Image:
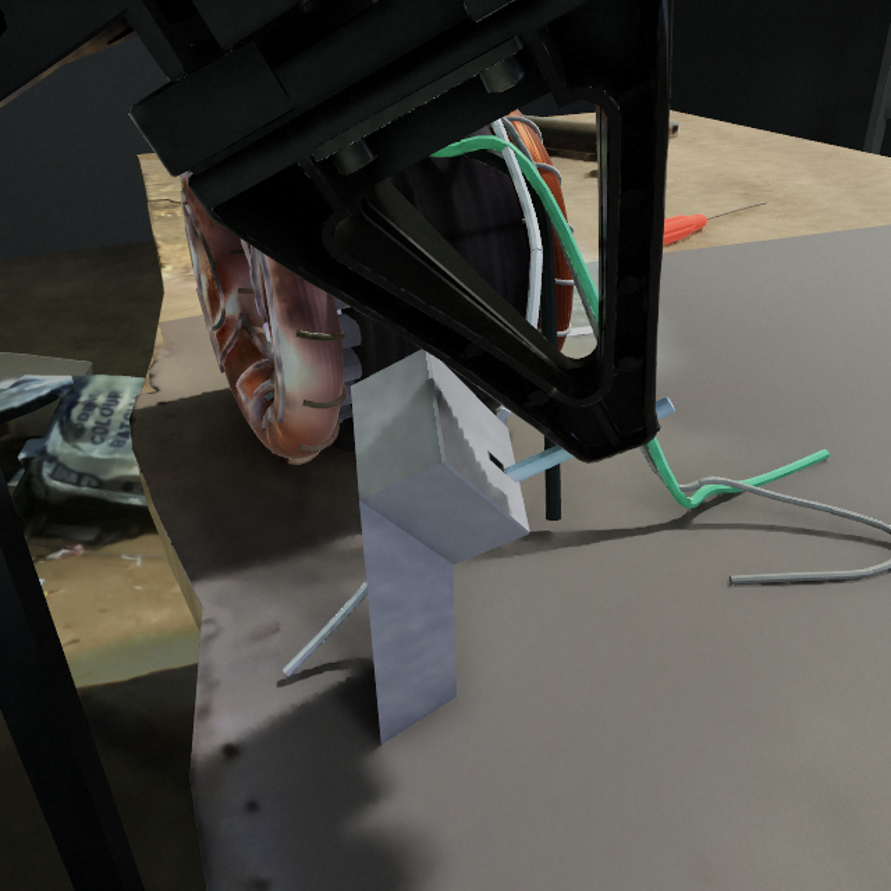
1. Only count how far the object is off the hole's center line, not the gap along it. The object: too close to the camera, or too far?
Too close
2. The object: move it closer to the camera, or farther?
Farther
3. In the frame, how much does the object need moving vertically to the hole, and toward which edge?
3.3 mm, toward the top edge
